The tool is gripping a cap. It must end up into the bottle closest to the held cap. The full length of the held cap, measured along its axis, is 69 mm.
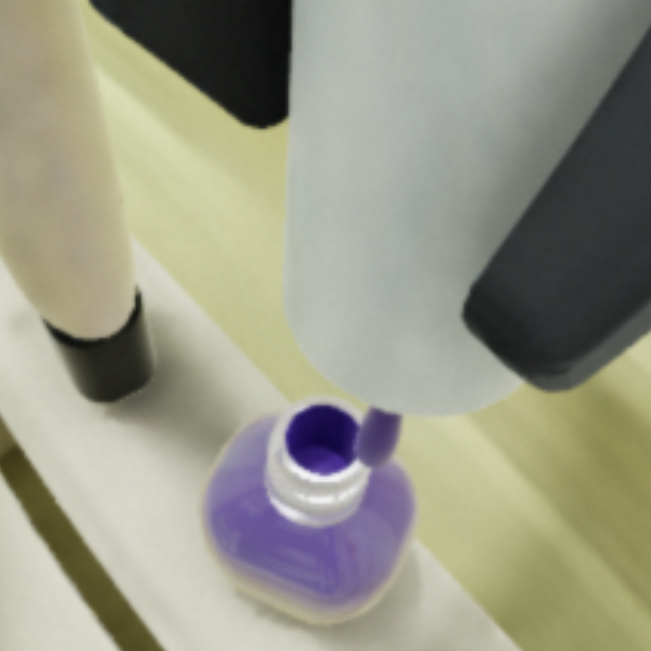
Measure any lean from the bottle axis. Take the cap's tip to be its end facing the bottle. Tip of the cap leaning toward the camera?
No
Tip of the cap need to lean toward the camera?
Yes
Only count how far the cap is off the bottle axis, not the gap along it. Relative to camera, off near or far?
Near
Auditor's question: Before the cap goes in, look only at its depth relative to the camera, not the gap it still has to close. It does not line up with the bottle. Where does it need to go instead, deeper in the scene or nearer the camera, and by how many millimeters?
Deeper in the scene, 6.2 mm
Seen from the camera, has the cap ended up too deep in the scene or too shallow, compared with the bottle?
Too shallow
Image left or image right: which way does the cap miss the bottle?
Image right
